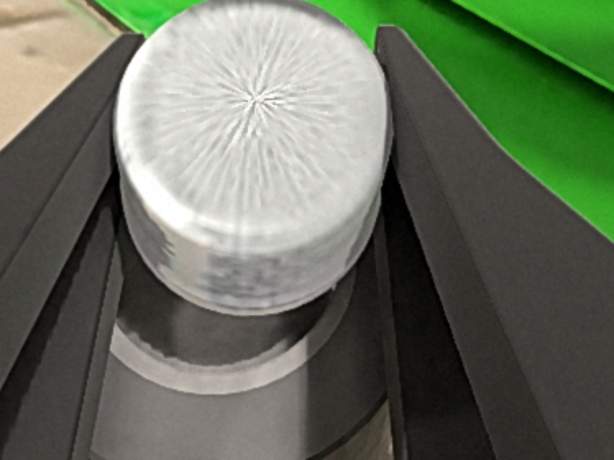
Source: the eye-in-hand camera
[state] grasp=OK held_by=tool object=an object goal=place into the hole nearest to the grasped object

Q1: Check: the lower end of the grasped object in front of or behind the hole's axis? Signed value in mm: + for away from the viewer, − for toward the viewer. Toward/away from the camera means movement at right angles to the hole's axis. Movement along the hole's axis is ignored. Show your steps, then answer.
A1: Leading end at (252, 173), hole at (220, 247)
Gap along the axis ≈ 18.5 mm
Pushed straight in, it lands at (248, 266)
Its miss has a component of 19.4 px toward the viewer
Scale that way ≈ 6.94 px/mm
Offset = 19.4 / 6.94 = 2.8 mm
Answer: -2.8
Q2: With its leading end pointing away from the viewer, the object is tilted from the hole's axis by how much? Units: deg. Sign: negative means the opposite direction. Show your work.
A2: Leading end at (252, 173)
10 mm back along its center line: (254, 134)
If it were straight, that would be at (255, 116)
The difference has a component of 16.1 px toward the viewer
At about 6.9 px/mm, that's 16.1 / 6.9 = 2.3 mm
Its upper end leans asin(2.3 / 10) = 13° that way, so its leading end points away from the viewer
Answer: 13
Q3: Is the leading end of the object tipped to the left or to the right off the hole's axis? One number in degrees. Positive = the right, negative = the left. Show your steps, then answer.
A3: Leading end at (252, 173)
10 mm back along its center line: (254, 134)
If it were straight, that would be at (255, 116)
The difference has a component of 1.3 px to the left
At about 8.62 px/mm, that's 1.3 / 8.62 = 0.2 mm
Its upper end leans asin(0.2 / 10) = 1° that way, so its leading end points to the right
Answer: 1
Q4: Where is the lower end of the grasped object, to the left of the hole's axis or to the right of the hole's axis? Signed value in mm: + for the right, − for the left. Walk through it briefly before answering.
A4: Leading end at (252, 173), hole at (220, 247)
Gap along the axis ≈ 18.5 mm
Pushed straight in, it lands at (248, 266)
Its miss has a component of 28.7 px to the right
Scale that way ≈ 7.4 px/mm
Offset = 28.7 / 7.4 = 3.9 mm
Answer: 3.9
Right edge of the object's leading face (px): (380, 173)
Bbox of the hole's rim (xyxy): [98, 148, 338, 373]
